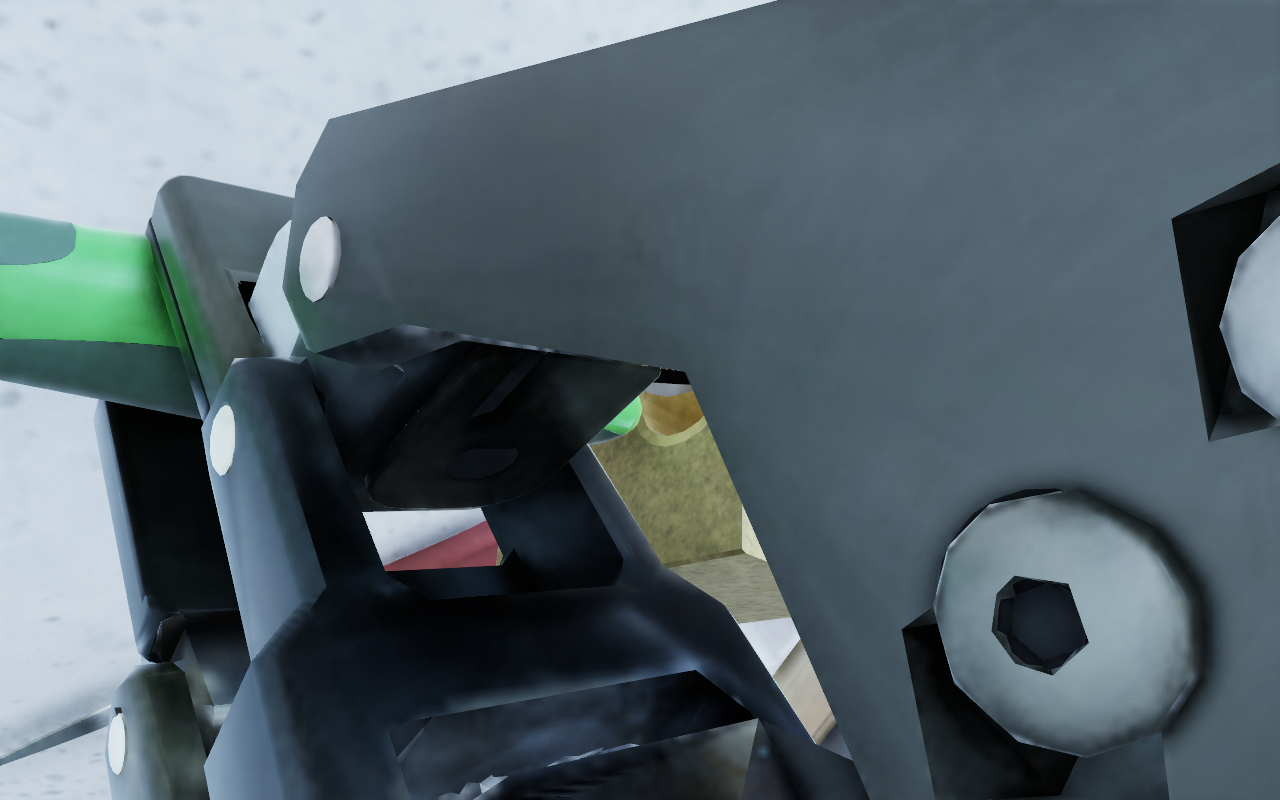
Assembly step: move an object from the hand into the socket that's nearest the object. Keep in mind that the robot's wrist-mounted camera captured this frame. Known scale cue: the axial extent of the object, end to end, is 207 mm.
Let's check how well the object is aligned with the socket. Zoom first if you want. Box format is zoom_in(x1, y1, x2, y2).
zoom_in(520, 290, 790, 560)
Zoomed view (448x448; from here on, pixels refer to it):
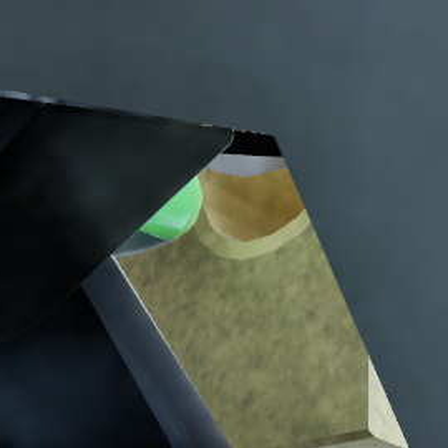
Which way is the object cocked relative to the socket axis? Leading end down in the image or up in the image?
Up
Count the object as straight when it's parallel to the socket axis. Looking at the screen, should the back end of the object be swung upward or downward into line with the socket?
upward
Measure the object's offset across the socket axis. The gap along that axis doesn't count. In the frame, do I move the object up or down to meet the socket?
up
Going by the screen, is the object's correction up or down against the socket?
The correction is up on the screen.
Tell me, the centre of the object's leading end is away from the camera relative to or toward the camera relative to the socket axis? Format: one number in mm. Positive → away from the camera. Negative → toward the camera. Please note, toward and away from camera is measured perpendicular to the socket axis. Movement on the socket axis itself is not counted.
+3
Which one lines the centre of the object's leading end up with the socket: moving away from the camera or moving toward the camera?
Toward
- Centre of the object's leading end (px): (190,201)
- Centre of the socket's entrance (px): (264,163)
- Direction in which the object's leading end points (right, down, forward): [0.74, 0.14, 0.66]
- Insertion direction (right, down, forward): [0.68, 0.35, 0.64]
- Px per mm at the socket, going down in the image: 10.5
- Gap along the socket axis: 3 mm
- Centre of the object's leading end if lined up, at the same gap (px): (242,150)
